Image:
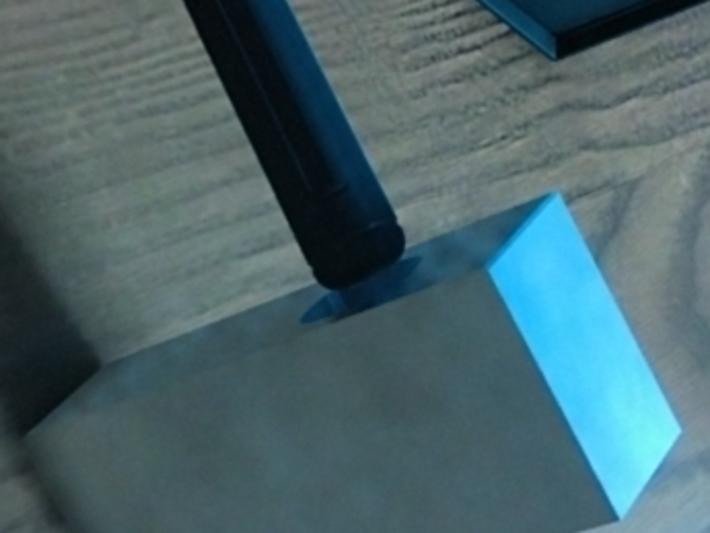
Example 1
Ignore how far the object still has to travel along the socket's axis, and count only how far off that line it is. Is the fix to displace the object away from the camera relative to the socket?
Yes
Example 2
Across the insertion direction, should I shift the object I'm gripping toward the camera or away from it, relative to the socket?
I should shift it away from the camera.
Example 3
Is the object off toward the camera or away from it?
toward
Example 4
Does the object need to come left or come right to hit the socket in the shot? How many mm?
Left, 2 mm
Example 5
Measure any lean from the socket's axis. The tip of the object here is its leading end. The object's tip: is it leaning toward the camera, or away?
toward
